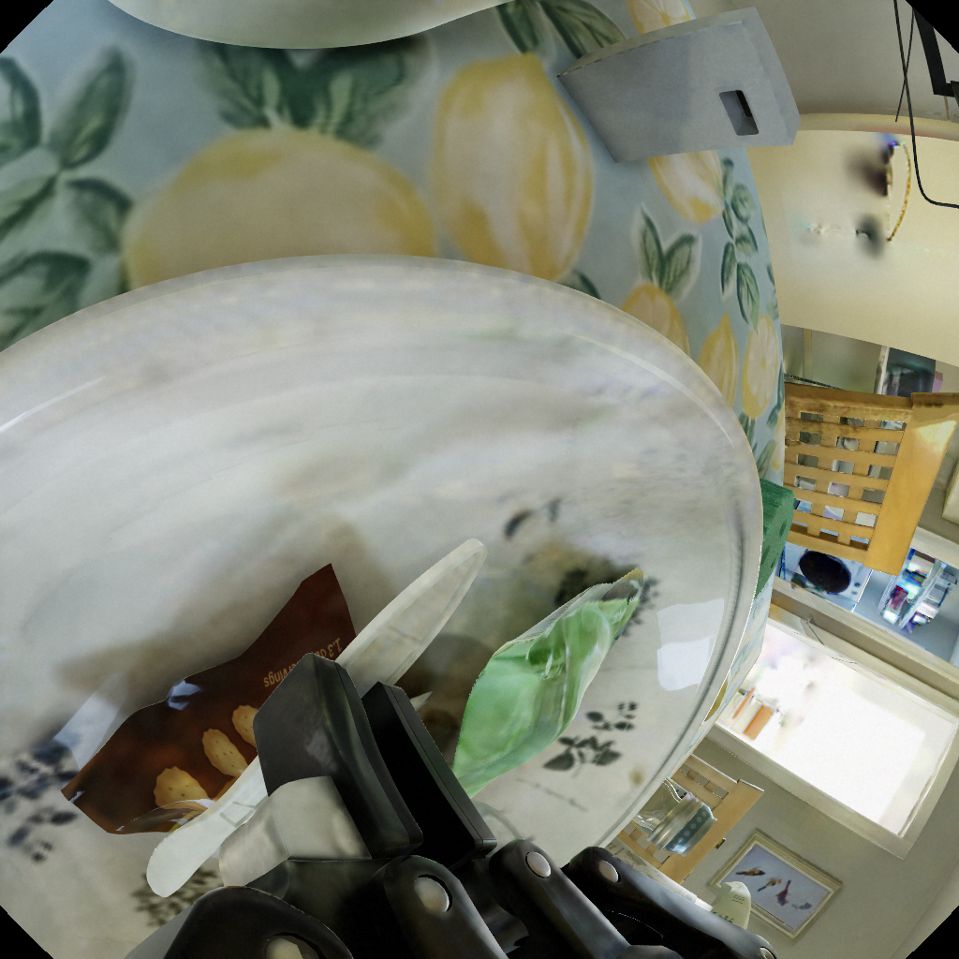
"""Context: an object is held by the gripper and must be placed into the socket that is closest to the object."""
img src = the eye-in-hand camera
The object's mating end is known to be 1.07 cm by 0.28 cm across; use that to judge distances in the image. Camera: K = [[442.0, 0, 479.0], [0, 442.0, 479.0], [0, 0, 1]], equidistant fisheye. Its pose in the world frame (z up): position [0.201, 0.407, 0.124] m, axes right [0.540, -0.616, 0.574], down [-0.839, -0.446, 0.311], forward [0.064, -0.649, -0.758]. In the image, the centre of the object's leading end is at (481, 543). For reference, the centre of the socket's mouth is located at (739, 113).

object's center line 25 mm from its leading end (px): (387, 648)
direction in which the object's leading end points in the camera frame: [0.66, -0.75, 0.05]

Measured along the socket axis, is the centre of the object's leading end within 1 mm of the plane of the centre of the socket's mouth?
no
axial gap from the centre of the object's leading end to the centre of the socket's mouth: 143 mm
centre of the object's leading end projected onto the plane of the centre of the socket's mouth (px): (739, 112)
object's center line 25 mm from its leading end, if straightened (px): (404, 661)

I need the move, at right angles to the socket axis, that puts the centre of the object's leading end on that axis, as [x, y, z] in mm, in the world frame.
[0.0, -0.2, -0.2]

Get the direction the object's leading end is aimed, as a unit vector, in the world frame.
[0.99, -0.10, 0.10]

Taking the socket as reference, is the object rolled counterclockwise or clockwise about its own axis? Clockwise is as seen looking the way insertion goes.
counterclockwise

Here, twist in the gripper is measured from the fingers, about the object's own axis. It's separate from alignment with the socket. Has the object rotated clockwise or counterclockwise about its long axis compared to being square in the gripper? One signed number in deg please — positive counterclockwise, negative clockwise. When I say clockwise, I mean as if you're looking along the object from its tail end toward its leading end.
0.9

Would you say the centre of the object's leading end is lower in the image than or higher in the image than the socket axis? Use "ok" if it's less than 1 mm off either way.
ok

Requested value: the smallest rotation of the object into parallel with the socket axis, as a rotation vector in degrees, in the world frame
[0, 6, 6]
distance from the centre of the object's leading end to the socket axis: 0 mm
